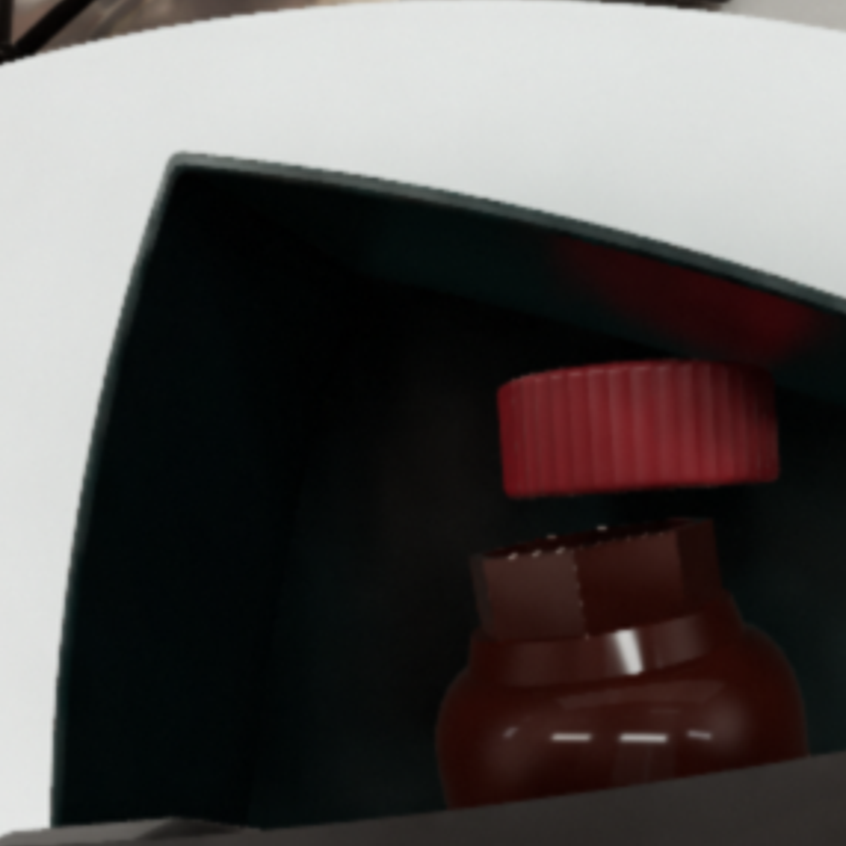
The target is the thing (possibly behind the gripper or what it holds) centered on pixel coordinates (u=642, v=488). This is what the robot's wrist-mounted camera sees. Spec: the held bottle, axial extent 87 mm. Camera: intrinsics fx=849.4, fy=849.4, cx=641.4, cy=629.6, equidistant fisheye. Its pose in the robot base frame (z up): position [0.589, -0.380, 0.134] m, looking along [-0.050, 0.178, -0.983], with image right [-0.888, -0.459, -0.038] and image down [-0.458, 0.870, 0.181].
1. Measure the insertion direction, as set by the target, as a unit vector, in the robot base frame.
[0.52, -0.86, 0.00]
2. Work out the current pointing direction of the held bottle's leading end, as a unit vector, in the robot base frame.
[0.59, -0.81, 0.00]
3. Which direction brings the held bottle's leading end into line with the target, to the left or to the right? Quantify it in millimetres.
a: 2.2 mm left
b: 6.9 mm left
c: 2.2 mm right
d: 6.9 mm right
d
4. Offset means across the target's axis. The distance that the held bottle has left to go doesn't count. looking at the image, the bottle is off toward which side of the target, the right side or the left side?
the left side
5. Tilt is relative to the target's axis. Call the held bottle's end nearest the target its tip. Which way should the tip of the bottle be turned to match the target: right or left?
Right
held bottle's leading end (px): (587, 536)
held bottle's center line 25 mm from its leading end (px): (620, 740)
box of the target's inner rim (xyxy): [522, 481, 762, 497]
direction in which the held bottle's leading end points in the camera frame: [-0.15, -0.97, -0.18]
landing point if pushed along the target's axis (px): (584, 493)
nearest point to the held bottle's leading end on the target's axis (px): (644, 528)
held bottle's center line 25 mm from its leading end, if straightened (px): (603, 741)
